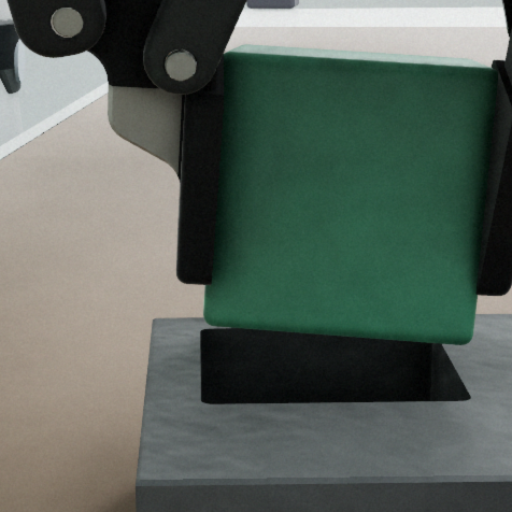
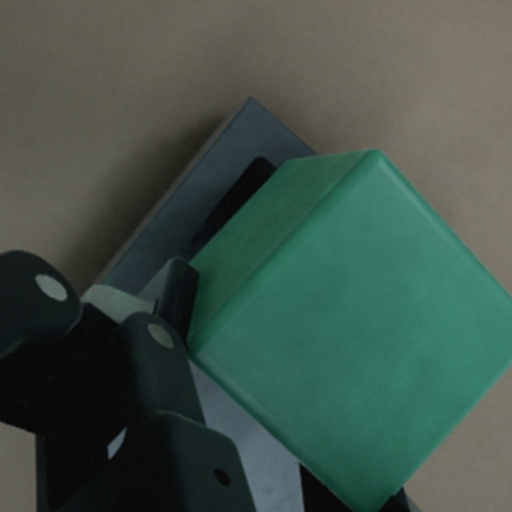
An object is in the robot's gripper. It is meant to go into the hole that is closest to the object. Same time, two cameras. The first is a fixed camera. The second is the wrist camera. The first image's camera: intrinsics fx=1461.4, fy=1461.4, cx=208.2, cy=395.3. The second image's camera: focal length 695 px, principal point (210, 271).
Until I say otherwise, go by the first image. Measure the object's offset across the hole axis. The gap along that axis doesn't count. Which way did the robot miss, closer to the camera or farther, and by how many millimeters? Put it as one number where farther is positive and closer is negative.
+1 mm
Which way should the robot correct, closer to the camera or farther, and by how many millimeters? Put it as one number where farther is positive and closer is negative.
-1 mm
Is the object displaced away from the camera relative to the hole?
Yes
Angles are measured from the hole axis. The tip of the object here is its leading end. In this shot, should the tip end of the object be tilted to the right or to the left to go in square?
It should be tilted to the right.
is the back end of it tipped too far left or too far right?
right
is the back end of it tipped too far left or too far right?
right
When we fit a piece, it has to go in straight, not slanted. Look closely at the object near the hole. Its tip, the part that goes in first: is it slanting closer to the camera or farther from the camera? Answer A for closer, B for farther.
A
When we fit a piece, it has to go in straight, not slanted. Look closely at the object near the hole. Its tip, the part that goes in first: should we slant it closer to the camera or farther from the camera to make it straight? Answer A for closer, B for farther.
B
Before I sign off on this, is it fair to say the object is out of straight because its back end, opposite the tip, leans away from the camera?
Yes
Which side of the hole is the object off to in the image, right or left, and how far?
Right, 2 mm
